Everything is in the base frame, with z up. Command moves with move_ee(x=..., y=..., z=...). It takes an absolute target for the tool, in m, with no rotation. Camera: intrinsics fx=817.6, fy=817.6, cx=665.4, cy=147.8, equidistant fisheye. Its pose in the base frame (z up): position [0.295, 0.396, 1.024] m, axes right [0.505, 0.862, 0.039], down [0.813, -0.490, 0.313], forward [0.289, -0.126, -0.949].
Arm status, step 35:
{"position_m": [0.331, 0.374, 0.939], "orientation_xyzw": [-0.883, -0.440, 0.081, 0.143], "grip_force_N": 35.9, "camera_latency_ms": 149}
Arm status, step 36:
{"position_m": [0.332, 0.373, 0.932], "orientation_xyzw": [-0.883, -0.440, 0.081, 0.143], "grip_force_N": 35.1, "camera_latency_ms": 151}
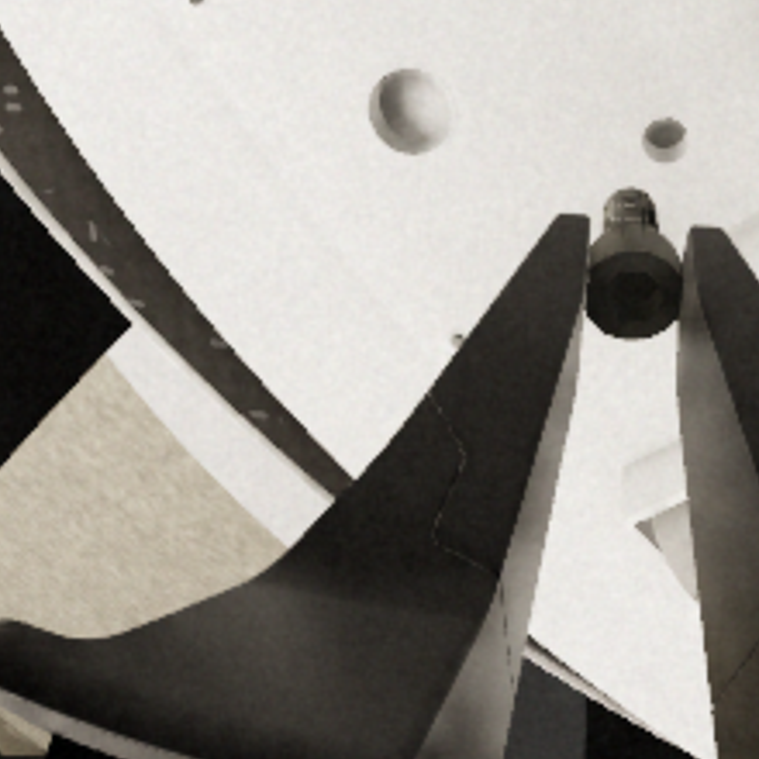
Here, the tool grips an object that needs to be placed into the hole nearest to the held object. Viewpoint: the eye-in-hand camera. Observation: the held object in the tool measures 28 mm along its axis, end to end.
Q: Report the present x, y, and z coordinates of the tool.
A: [0.332, 0.373, 0.932]
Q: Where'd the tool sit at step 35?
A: [0.331, 0.374, 0.939]
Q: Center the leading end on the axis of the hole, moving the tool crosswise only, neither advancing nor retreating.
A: move_ee(x=0.335, y=0.379, z=0.932)
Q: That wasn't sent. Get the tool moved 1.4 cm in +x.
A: move_ee(x=0.346, y=0.373, z=0.932)
